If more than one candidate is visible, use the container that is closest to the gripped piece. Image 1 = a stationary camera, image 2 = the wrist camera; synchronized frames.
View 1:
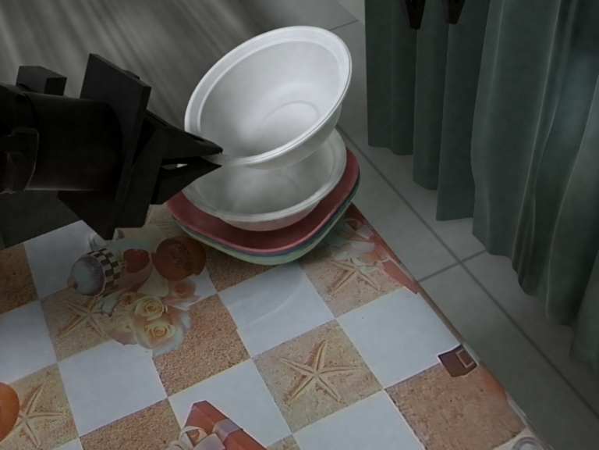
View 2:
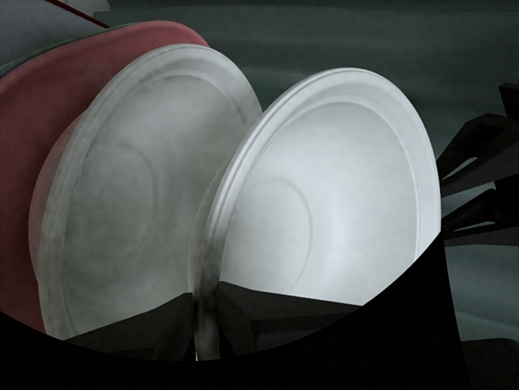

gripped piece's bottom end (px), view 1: (286, 128)
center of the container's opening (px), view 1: (261, 157)
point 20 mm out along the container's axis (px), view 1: (257, 138)
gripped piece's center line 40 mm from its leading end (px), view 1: (265, 93)
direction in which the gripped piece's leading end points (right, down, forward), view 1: [0.38, 0.55, 0.74]
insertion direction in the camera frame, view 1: [0.09, 0.69, 0.72]
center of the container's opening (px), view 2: (195, 226)
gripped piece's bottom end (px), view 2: (267, 241)
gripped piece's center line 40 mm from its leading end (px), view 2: (346, 262)
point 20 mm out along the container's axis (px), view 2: (239, 237)
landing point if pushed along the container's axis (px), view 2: (224, 231)
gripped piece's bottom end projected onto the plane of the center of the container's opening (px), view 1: (289, 149)
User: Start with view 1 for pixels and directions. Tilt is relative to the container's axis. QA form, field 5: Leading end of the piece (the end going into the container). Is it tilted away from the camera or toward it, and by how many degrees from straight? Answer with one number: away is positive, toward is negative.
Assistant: 5°
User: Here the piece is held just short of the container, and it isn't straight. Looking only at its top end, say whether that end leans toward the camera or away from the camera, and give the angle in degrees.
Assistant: Toward the camera, 5°
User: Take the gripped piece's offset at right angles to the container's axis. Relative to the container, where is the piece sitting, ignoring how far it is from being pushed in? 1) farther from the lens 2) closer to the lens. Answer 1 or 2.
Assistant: 1
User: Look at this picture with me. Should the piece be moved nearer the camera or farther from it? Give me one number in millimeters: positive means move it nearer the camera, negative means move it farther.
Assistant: +5 mm
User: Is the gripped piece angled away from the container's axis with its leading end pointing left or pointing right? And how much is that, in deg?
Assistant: right, 18 degrees
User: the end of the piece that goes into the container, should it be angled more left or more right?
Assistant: left
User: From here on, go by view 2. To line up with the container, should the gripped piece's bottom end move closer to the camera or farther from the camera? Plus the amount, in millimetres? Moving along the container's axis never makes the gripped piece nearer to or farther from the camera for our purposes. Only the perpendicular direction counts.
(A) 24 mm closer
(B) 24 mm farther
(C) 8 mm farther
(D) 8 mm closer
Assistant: A
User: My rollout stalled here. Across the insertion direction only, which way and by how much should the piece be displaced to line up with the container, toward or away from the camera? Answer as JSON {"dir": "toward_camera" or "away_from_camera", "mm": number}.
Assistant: {"dir": "toward_camera", "mm": 24}
